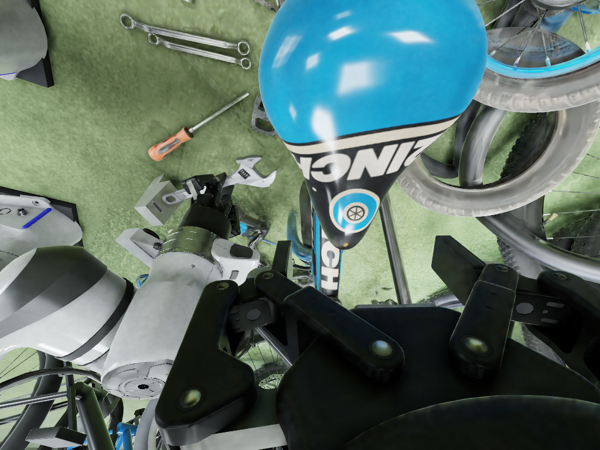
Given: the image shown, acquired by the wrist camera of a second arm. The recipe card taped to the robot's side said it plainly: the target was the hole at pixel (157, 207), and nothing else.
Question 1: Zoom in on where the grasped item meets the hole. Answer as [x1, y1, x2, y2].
[100, 130, 200, 230]
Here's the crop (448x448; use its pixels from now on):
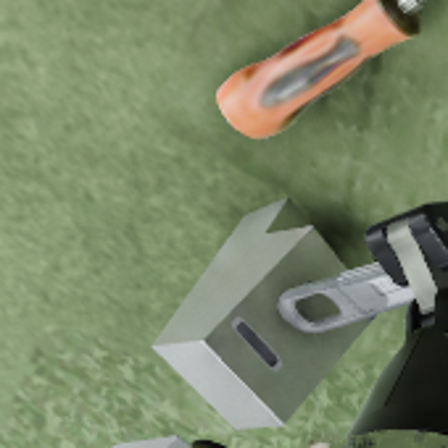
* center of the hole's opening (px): (257, 344)
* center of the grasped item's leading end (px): (286, 317)
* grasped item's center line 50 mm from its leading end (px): (369, 291)
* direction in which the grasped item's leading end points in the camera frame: [-0.93, 0.20, 0.32]
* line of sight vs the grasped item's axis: 46°
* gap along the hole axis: 4.7 mm
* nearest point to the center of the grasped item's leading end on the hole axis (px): (264, 343)
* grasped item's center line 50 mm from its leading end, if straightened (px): (361, 308)
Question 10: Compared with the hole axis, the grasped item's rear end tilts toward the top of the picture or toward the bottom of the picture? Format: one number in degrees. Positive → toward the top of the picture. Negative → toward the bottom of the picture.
8
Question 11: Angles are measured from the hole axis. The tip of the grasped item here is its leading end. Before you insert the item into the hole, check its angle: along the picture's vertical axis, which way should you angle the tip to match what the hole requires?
Up
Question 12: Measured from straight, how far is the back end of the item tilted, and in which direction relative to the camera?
8°, away from the camera
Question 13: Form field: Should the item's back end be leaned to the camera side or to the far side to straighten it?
The back end should be leaned 8° to the camera side.
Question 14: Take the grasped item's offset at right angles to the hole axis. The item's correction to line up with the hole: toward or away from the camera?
Toward
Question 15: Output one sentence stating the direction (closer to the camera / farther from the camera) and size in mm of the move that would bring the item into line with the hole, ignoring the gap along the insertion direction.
Move it 13.9 mm closer to the camera.
